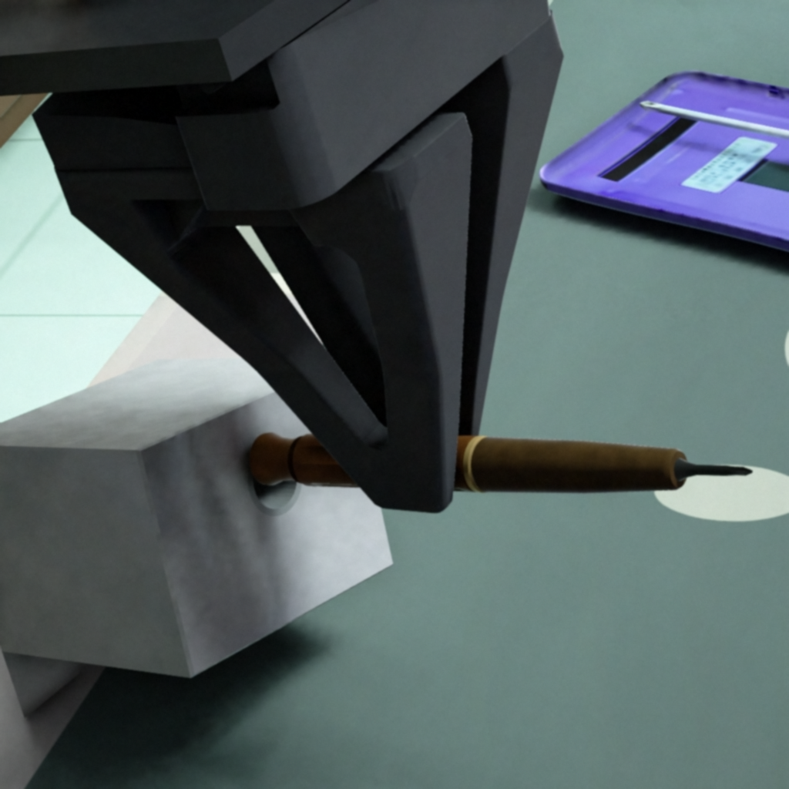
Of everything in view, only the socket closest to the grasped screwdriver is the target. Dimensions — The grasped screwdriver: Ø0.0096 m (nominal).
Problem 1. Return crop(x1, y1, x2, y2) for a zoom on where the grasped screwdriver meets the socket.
crop(210, 380, 400, 570)
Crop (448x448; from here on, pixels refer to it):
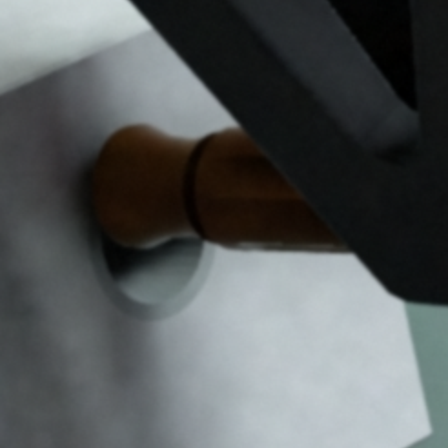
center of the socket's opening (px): (153, 231)
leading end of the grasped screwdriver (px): (128, 185)
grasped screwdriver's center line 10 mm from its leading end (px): (229, 188)
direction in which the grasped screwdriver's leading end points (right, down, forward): [-0.80, 0.00, 0.60]
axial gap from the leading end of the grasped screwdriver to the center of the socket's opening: 1.4 mm
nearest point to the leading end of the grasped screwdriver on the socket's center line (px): (166, 231)
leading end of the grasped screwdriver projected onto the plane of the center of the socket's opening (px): (116, 185)
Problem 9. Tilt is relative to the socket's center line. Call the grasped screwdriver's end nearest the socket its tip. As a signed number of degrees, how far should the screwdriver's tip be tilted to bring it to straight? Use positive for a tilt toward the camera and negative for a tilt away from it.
-5°
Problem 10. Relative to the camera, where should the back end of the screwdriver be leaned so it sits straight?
Toward the camera
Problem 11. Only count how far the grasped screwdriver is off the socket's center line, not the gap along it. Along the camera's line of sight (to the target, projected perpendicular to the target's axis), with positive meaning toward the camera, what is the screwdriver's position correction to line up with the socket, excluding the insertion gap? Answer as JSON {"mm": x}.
{"mm": -4.2}
